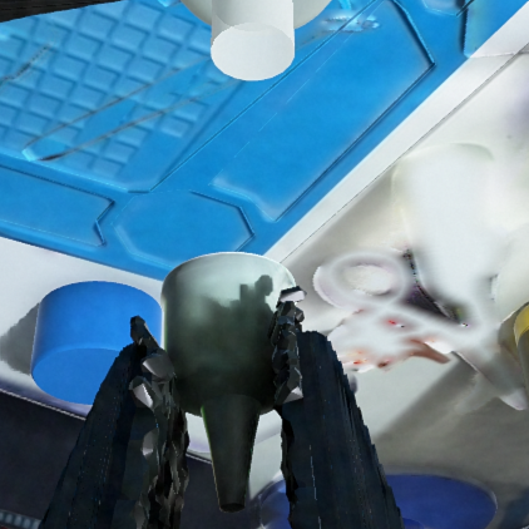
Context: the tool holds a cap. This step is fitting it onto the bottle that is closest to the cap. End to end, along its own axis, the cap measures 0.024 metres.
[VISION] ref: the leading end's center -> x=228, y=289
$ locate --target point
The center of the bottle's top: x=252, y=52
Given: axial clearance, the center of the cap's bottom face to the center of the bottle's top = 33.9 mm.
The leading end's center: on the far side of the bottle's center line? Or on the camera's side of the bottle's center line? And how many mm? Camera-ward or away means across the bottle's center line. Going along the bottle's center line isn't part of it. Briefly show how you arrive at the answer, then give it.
Leading end at x=228, y=289, bottle at x=252, y=52
Gap along the axis ≈ 33.9 mm
Pushed straight on, it lands at x=229, y=63
Its miss has a component of 10.4 px away from the camera
Scale that way ≈ 5.31 px/mm
Offset = 10.4 / 5.31 = 2.0 mm
Answer: 2.0 mm to the far side
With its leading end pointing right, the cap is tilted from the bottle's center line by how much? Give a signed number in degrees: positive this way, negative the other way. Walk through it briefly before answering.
Leading end at x=228, y=289
20 mm back along its center line: x=232, y=468
If it were straight, that would be at x=227, y=468
The difference has a component of 4.9 px right
At about 10.33 px/mm, that's 4.9 / 10.33 = 0.5 mm
Its back end leans asin(0.5 / 20) = 1° that way, so its leading end points left
Answer: -1
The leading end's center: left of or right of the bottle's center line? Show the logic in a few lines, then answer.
Leading end at x=228, y=289, bottle at x=252, y=52
Gap along the axis ≈ 33.9 mm
Pushed straight on, it lands at x=229, y=63
Its miss has a component of 22.9 px left
Scale that way ≈ 7.73 px/mm
Offset = 22.9 / 7.73 = 3.0 mm
Answer: left
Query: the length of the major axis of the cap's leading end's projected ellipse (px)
136
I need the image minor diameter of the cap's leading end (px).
72
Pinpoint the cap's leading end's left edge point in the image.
x=159, y=291
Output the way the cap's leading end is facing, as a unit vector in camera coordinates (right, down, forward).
[-0.06, -0.74, 0.67]
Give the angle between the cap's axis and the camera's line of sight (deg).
58
